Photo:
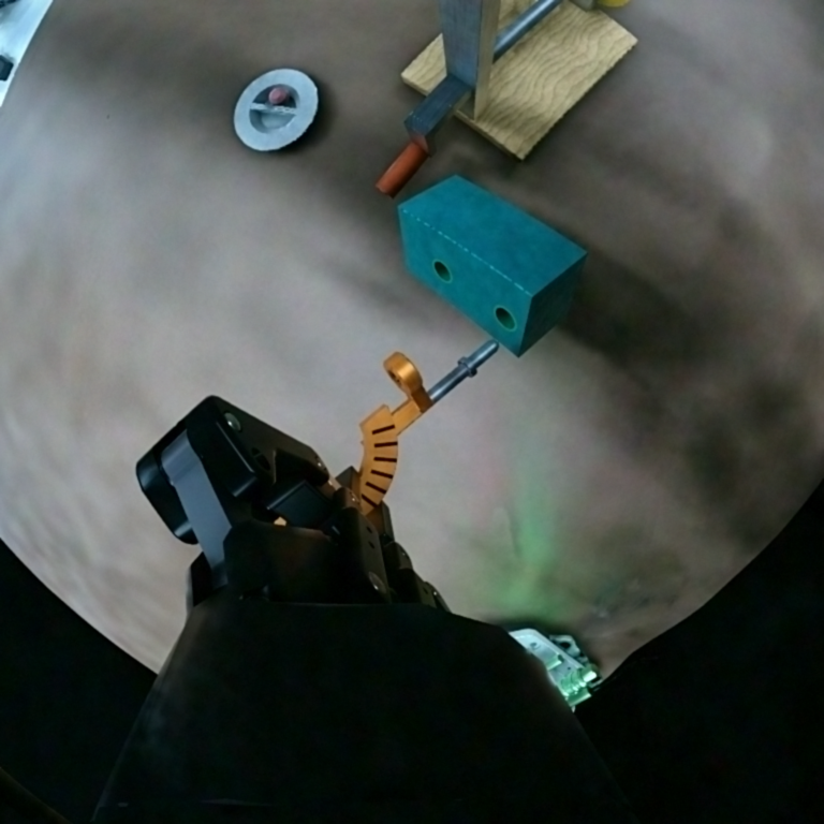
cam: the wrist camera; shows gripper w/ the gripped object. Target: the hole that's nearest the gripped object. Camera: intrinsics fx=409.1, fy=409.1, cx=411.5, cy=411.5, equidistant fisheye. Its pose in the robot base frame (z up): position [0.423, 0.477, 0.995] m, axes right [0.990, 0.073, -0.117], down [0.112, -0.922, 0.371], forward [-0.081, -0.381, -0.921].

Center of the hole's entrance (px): (505, 318)
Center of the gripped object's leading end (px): (496, 343)
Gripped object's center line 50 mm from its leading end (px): (421, 405)
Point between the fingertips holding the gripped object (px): (351, 501)
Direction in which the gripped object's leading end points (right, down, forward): [0.76, -0.64, 0.15]
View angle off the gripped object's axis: 66°
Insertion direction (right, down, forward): [0.75, -0.62, 0.21]
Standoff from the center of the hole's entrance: 12.0 mm
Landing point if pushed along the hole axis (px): (511, 330)
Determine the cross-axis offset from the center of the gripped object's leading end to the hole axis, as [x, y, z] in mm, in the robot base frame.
[-4.3, 5.7, 0.6]
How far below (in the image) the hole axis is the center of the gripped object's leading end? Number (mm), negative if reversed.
6.8
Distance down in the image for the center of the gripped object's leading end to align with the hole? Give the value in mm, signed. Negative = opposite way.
-6.8
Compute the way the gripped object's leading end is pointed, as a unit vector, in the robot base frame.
[0.67, 0.58, -0.47]
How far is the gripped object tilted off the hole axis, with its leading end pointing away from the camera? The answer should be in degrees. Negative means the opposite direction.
-3
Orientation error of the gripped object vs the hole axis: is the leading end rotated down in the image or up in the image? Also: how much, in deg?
0°
